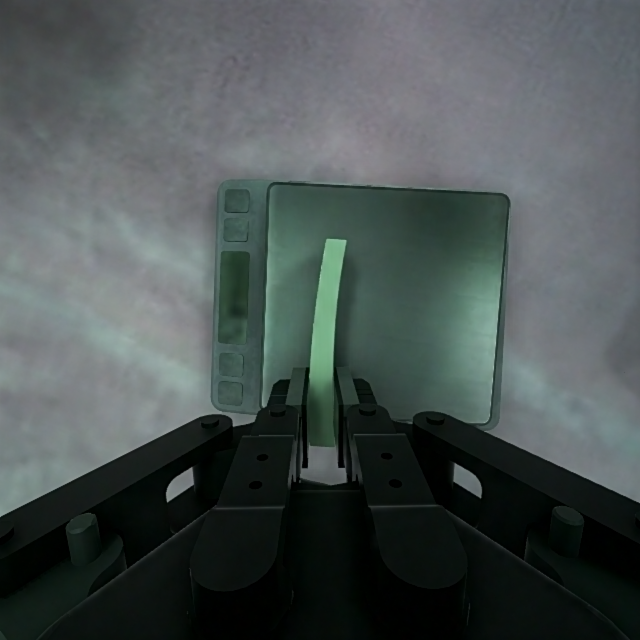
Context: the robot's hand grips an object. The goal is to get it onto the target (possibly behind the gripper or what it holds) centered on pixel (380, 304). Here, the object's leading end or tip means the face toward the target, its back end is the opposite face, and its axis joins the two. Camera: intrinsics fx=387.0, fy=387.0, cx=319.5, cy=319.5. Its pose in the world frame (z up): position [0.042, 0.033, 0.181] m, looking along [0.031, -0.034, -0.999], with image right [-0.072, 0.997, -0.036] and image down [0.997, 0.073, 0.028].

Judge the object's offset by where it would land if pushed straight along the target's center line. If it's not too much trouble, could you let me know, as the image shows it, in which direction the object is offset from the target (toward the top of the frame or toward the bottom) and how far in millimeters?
Toward the bottom of the frame, 13.7 mm
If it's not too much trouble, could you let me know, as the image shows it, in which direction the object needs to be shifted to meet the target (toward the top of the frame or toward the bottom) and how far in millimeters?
Toward the top of the frame, 13.7 mm
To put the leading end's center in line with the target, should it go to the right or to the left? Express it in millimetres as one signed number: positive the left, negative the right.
-23.1
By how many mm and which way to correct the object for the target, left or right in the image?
23.1 mm right
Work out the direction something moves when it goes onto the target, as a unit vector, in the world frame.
[0.00, 0.00, -1.00]
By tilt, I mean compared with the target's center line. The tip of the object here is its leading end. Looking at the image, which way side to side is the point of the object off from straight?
Left
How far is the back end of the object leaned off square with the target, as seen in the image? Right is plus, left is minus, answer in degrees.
3°
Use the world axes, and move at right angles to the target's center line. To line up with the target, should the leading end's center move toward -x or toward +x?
-x
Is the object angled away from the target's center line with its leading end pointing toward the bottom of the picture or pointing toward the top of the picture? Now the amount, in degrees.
4° up
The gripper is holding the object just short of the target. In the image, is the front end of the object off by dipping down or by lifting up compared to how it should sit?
up
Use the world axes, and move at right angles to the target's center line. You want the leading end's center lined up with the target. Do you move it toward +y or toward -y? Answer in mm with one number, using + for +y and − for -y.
22.1
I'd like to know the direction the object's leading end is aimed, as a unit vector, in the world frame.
[-0.06, -0.05, -1.00]
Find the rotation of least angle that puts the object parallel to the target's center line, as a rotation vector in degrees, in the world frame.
[3, -4, 0]
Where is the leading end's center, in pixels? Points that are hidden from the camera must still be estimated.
(325, 338)
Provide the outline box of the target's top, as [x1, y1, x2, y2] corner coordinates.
[253, 179, 512, 430]
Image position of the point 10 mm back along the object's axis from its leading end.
(325, 341)
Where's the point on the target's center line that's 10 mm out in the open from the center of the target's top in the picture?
(383, 304)
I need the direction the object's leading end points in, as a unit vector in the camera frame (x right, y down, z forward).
[-0.01, -0.09, 1.00]
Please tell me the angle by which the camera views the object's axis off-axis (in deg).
8
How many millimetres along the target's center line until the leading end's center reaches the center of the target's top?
Unclear when looking along the axis: about 0 to 11 mm. A side view would settle it.
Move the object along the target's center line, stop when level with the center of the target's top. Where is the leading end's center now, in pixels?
(325, 337)
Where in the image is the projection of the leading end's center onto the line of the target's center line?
(381, 304)
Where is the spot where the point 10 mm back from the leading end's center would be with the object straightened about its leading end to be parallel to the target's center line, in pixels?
(324, 340)
